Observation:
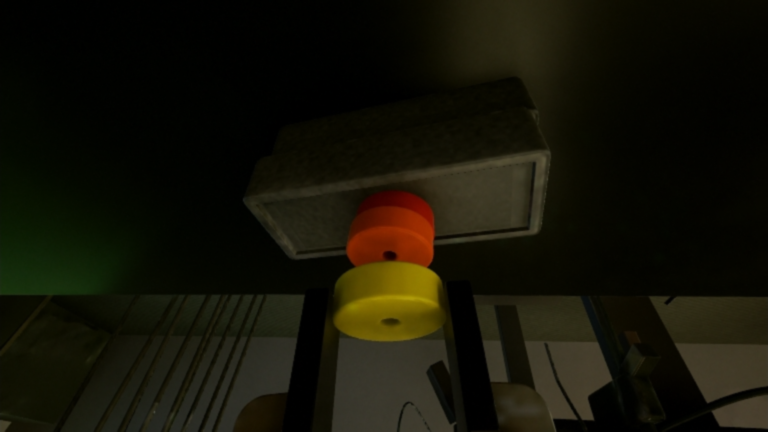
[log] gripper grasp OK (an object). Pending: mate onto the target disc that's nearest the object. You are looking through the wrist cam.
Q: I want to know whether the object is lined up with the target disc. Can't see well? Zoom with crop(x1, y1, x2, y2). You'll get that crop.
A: crop(240, 130, 490, 380)
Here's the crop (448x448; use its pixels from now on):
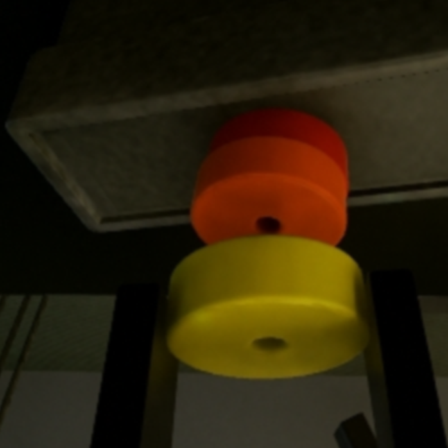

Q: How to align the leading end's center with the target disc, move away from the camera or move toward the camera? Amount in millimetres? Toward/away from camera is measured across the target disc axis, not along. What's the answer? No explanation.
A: 11.1 mm away

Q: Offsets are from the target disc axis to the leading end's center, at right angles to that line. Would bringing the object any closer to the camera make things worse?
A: Yes

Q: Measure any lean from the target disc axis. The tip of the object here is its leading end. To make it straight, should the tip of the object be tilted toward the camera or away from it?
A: The tip should be tilted 2° away from the camera.

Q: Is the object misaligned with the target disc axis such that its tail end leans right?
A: Yes

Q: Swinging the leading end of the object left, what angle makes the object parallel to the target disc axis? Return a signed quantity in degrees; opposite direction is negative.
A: -5

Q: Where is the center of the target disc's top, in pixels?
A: (268,226)

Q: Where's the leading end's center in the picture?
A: (266,282)

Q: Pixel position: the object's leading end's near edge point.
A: (270,230)

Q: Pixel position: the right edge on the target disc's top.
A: (346,232)

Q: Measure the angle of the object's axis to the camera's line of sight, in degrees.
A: 63

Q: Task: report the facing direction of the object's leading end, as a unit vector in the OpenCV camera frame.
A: [-0.02, -0.77, 0.64]

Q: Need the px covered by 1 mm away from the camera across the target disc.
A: 2.7

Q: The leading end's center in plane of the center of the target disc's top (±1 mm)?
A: No

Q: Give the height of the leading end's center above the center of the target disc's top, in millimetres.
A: 19.8

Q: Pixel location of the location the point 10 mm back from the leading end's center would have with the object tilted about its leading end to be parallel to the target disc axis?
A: (263,335)

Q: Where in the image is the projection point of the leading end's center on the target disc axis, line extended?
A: (262,311)

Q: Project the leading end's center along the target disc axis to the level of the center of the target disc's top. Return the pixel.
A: (271,195)
